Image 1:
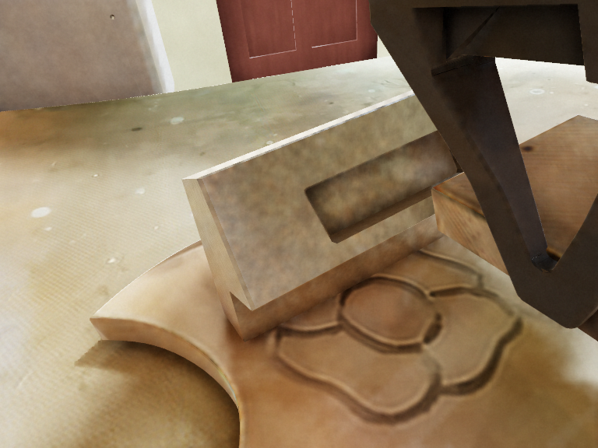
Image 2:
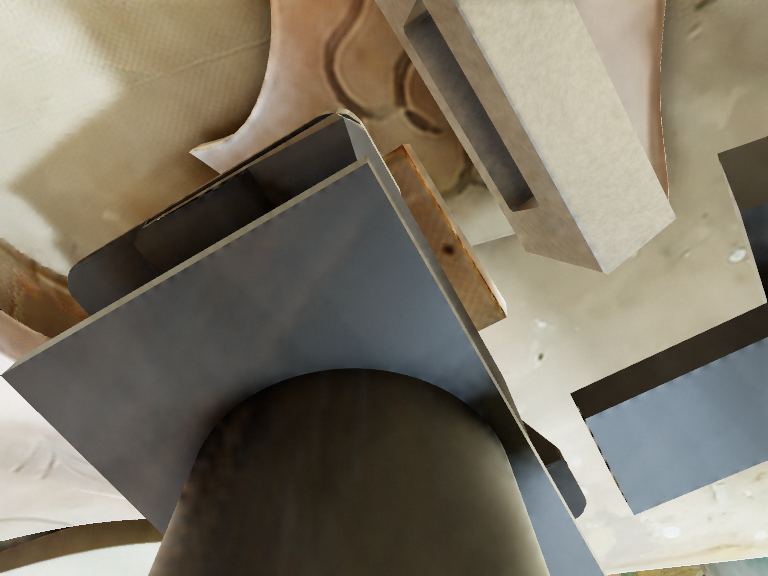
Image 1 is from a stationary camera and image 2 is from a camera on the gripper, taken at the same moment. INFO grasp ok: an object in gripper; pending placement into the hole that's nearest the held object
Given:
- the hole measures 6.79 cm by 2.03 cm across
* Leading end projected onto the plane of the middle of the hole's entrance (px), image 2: (505, 195)
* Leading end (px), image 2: (460, 231)
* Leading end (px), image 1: (509, 170)
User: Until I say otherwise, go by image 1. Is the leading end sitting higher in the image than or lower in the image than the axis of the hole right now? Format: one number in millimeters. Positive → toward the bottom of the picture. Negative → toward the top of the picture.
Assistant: -2.2
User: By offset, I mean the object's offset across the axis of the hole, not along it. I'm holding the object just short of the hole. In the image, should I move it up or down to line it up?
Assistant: down
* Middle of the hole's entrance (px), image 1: (399, 179)
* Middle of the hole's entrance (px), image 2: (471, 118)
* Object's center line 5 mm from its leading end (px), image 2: (446, 238)
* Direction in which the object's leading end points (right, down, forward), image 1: [-0.49, -0.47, 0.74]
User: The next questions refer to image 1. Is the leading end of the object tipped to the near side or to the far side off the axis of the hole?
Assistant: Near side
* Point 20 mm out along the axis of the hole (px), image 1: (442, 178)
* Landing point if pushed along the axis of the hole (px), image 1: (465, 171)
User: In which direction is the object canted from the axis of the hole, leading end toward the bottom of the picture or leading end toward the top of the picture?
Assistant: Up
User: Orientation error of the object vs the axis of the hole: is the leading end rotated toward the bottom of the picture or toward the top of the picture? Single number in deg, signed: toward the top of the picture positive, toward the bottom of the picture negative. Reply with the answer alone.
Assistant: 23.3
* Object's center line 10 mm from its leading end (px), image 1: (537, 182)
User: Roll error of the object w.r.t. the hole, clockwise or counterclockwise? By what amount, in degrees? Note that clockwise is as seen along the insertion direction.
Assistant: 1.1 deg counterclockwise
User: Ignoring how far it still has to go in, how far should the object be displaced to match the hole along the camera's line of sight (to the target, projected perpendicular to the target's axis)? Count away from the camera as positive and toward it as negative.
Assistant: -28.5 mm
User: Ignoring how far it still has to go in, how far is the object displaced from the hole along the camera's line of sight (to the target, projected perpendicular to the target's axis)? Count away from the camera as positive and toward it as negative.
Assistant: +28.5 mm
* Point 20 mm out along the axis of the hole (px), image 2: (417, 159)
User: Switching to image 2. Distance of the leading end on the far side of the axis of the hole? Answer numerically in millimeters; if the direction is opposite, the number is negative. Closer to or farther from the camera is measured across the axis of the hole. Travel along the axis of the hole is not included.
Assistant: 14.8
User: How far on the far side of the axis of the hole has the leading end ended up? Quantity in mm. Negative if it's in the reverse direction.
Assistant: 14.8
